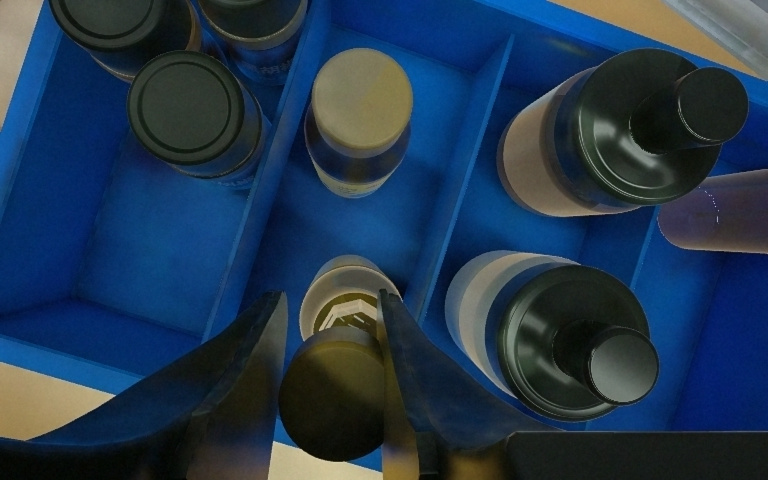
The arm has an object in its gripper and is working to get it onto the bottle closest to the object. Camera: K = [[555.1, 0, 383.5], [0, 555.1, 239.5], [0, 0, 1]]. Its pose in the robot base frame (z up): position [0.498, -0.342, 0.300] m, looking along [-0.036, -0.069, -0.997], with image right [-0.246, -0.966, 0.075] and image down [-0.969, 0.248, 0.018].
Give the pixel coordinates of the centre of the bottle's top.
[356, 345]
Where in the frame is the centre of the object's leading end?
[341, 378]
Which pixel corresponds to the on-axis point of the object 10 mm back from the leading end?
[340, 390]
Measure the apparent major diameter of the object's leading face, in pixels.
108
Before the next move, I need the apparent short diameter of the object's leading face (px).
105
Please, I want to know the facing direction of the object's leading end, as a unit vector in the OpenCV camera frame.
[-0.05, -0.03, 1.00]
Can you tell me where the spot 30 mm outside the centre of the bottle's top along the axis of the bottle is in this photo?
[359, 373]
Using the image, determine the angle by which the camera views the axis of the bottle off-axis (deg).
12
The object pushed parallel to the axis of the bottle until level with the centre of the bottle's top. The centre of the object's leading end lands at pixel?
[341, 369]
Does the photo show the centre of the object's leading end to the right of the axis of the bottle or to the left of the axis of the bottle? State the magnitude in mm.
3.9 mm left
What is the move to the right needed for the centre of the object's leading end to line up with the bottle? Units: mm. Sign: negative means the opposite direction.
3.9
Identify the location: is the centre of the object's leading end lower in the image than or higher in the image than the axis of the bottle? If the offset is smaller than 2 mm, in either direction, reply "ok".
lower
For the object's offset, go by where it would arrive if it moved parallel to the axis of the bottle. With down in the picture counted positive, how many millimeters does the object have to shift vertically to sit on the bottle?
-6.5 mm
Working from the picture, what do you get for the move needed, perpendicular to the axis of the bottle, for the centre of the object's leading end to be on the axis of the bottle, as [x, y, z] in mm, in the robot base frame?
[5.3, -5.4, 0.0]
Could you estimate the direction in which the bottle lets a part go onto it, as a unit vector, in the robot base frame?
[0.00, 0.00, -1.00]
